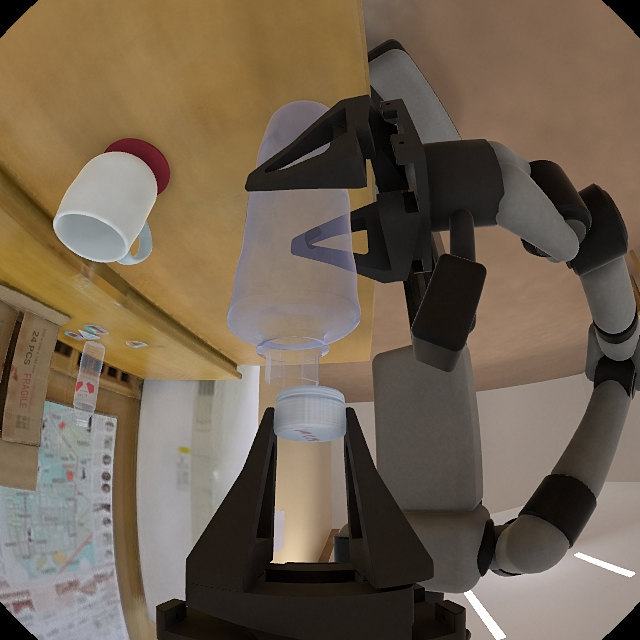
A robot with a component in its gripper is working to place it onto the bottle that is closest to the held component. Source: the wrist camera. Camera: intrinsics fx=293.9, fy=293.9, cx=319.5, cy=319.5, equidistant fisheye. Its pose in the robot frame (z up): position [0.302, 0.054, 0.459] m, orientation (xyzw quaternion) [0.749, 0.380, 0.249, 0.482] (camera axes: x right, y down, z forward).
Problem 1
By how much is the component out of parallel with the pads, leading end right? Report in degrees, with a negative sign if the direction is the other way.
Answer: 0
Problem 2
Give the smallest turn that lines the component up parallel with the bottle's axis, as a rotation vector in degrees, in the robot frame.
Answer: [6, 9, 0]
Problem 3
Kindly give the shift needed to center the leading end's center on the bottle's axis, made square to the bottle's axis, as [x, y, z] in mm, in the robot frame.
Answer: [-2.9, -9.1, 0.0]
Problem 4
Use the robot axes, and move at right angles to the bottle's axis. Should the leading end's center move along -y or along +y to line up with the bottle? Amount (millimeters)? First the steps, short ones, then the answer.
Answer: Move right ≈ -8.9 mm, along [0.64, 0.77, 0.00]
Move farther from the camera ≈ 3.6 mm, along [0.77, -0.64, 0.00]
y: -8.9 × 0.77 + 3.6 × -0.64 = -9.2 mm
Final answer: 9.2 mm -y
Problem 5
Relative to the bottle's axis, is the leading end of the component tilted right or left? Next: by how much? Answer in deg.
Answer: 1 degree right
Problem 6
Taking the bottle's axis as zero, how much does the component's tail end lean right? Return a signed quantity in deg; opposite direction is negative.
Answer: -1
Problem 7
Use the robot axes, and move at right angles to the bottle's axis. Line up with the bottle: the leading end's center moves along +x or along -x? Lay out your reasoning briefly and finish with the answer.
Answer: Move right ≈ -8.9 mm, along [0.64, 0.77, 0.00]
Move farther from the camera ≈ 3.6 mm, along [0.77, -0.64, 0.00]
x: -8.9 × 0.64 + 3.6 × 0.77 = -2.9 mm
Final answer: -x
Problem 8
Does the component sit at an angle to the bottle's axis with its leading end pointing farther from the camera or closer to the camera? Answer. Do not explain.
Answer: farther
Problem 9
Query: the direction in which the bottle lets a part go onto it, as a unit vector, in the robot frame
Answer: [0.00, 0.00, -1.00]
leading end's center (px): [310, 397]
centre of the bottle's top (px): [292, 383]
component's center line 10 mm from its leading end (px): [310, 417]
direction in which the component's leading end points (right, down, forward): [0.00, -0.81, 0.58]
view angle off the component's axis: 70 degrees
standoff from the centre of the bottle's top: 7.4 mm
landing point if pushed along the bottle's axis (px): [310, 382]
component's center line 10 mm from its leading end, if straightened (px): [310, 418]
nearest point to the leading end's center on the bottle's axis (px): [291, 398]
